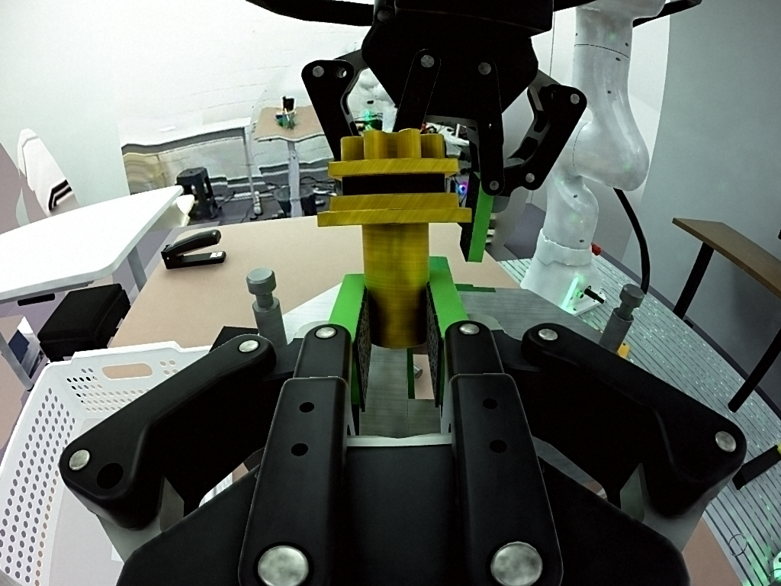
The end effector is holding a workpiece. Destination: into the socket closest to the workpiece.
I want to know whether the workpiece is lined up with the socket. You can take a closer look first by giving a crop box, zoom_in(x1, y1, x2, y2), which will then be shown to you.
zoom_in(220, 100, 680, 560)
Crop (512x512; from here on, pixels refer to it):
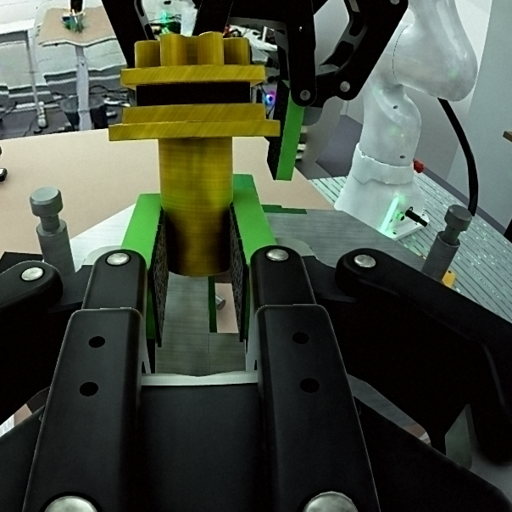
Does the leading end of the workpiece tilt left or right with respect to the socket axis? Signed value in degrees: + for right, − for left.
7
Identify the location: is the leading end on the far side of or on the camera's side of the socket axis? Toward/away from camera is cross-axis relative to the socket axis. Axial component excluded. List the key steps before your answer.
Leading end at (198, 263), socket at (259, 291)
Gap along the axis ≈ 13.3 mm
Pushed straight in, it lands at (196, 292)
Its miss has a component of 9.0 px towards the camera
Scale that way ≈ 2.03 px/mm
Offset = 9.0 / 2.03 = 4.4 mm
=> camera's side
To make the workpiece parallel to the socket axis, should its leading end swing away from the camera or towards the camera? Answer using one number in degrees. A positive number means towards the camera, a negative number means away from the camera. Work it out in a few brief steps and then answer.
If it were straight, the workpiece would be seen about 49° from end-on
It's seen about 67° from end-on
Its upper end leans 67 - 49 = 18° away from the camera, so its leading end points towards the camera
=> -18
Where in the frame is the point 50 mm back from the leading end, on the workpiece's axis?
(194, 103)
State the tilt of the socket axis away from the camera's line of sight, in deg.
46°
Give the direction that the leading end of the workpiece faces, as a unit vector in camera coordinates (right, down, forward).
[0.03, 0.96, 0.26]
